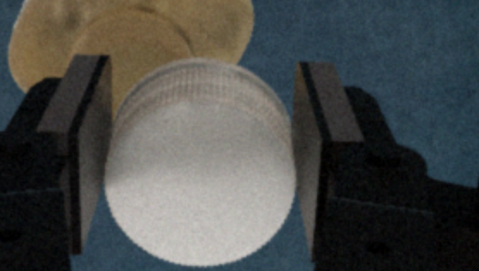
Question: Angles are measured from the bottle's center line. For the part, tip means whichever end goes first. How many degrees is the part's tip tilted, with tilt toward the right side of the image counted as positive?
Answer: 6°

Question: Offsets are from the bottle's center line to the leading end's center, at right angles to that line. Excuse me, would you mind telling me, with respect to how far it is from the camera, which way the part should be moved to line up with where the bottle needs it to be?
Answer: Nearer the camera

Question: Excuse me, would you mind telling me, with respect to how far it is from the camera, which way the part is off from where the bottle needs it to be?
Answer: Too far from the camera

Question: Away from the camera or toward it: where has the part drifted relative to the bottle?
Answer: Away from it

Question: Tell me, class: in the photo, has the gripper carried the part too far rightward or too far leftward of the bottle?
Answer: It has carried it too far rightward.

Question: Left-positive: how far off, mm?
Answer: -14.1 mm
